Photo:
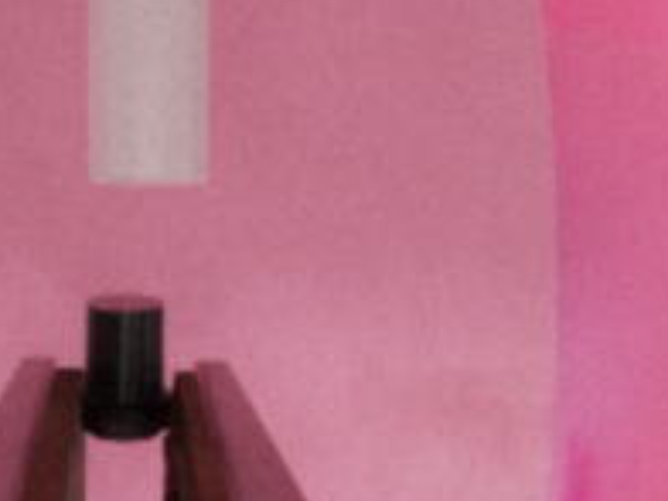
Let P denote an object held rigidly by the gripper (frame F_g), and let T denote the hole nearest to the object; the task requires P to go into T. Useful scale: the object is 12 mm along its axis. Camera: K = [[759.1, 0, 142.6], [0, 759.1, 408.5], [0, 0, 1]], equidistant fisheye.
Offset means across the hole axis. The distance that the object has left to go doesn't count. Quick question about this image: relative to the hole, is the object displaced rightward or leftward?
It's displaced leftward.

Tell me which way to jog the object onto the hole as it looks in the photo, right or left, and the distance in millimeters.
Right, 1.9 millimeters
